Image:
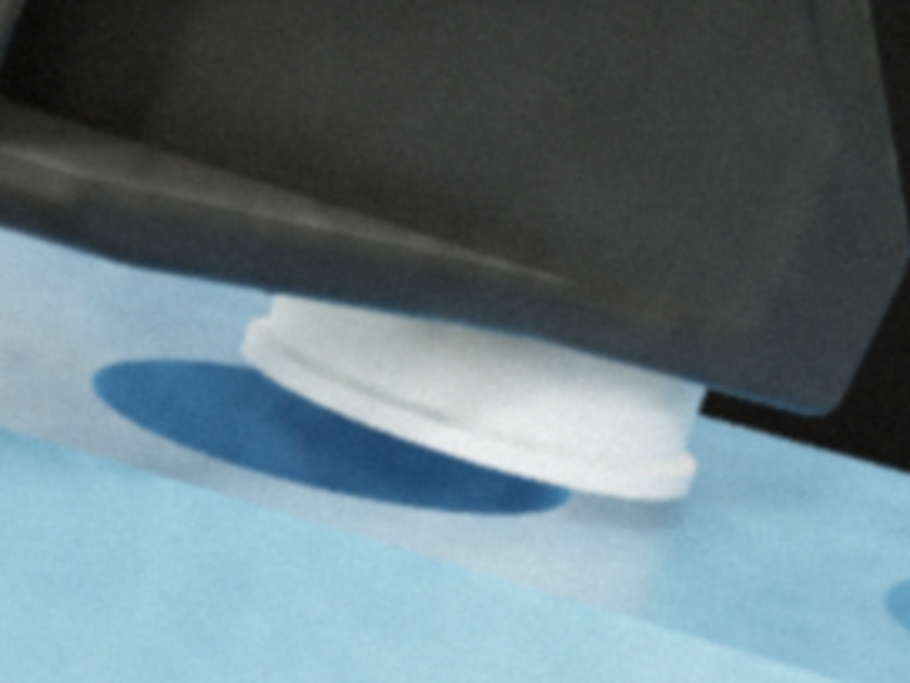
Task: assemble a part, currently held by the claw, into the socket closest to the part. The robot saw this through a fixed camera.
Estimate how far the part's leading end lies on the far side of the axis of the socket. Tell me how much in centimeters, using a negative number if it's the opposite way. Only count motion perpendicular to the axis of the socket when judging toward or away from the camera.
-0.1
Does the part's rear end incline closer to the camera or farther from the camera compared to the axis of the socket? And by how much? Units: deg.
Farther, 2°
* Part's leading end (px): [464, 415]
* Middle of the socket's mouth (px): [331, 432]
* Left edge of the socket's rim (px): [94, 373]
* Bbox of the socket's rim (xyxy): [91, 359, 570, 514]
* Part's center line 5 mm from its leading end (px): [487, 346]
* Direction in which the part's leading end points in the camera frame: [-0.28, 0.91, 0.30]
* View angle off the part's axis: 81°
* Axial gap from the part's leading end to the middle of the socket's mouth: 0.4 cm
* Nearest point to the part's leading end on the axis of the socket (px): [344, 382]
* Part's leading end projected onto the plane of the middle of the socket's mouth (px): [450, 466]
